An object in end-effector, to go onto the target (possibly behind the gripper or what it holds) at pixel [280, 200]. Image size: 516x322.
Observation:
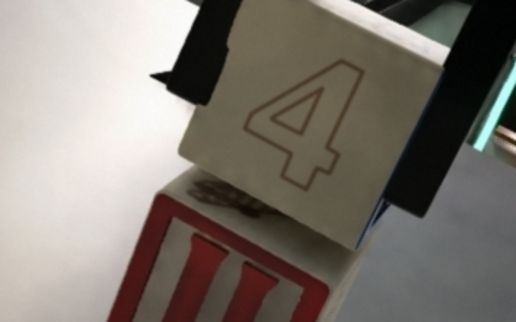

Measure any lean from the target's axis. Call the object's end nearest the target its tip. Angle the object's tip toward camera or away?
away
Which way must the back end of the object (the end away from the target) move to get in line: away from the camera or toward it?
Toward it
